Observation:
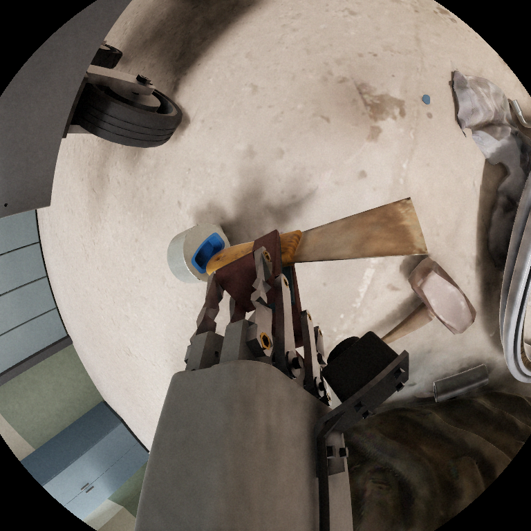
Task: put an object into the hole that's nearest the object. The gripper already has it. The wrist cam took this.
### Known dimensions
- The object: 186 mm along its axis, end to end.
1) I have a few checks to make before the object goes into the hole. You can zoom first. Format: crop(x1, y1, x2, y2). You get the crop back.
crop(150, 180, 310, 340)
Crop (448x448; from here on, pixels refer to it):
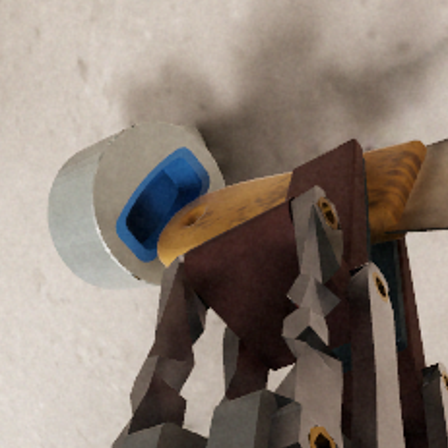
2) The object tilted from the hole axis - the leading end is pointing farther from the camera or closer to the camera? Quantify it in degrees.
3 deg closer
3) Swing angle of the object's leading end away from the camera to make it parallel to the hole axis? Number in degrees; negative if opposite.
+3
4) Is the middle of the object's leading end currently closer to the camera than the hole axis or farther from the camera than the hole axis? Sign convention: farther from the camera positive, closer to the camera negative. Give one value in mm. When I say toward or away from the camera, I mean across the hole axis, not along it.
-3
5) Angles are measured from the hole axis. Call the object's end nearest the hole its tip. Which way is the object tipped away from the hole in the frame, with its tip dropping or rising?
dropping
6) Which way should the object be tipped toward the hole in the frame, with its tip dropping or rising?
rising
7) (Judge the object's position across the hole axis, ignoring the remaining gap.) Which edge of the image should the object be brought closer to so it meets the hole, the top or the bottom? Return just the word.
top
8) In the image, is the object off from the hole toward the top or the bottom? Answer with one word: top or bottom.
bottom
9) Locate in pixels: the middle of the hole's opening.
[165, 202]
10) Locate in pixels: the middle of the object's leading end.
[178, 240]
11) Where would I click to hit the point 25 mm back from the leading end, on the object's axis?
[223, 229]
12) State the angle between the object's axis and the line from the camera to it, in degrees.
39
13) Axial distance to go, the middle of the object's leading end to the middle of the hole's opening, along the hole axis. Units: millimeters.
7 mm
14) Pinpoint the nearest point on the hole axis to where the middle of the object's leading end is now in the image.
[176, 199]
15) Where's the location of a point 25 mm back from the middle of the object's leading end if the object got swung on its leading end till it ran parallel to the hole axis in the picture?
[221, 233]
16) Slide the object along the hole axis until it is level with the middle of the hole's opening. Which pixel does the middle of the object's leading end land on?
[167, 242]
